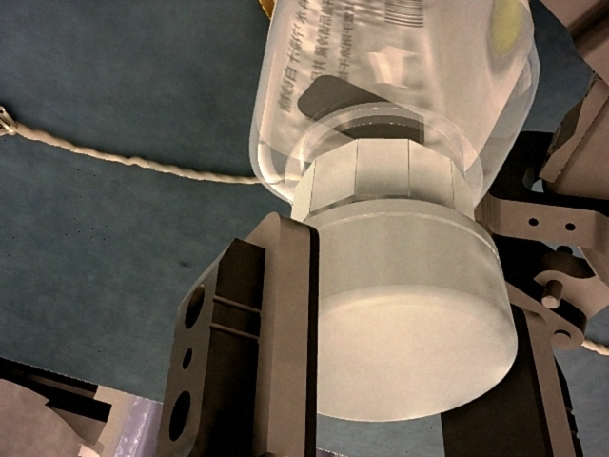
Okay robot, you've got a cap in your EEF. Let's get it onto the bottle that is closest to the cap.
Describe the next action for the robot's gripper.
Swing the cap's back end 6.5° left and 3.6° toward the camera, pivoting on its leading end. Shift the cap 3.3 mm away from the camera. Then guide it straight on.
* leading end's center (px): (380, 276)
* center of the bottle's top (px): (380, 261)
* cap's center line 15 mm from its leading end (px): (388, 352)
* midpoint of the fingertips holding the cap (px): (384, 316)
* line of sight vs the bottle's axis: 49.0°
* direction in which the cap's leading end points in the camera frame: [-0.02, -0.76, 0.65]
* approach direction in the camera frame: [0.10, -0.72, 0.68]
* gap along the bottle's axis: 6.3 mm
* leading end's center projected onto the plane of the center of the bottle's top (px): (380, 249)
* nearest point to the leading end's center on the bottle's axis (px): (380, 288)
